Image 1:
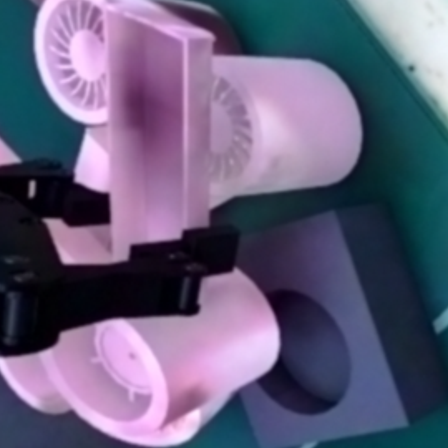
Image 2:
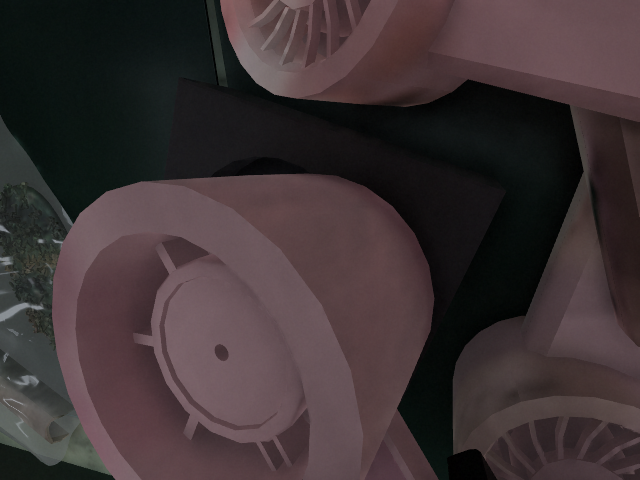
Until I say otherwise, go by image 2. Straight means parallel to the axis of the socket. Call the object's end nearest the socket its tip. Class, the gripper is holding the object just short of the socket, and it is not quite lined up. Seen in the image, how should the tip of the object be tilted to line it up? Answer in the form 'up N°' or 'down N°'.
up 3.1°
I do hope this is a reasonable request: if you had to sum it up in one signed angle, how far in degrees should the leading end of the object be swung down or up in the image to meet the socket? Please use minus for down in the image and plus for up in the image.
+3.1°
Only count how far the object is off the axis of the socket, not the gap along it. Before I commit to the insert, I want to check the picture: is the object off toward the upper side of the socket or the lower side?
It's off toward the lower side in the picture.
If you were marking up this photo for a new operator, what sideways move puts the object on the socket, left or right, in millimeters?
Left, 26 mm
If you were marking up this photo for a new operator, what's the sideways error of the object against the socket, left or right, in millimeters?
Right, 26 mm
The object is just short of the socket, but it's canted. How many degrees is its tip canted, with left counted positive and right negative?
-6.6°
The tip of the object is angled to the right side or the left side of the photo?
It is angled to the right side.
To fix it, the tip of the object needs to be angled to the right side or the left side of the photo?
It needs to be angled to the left side.
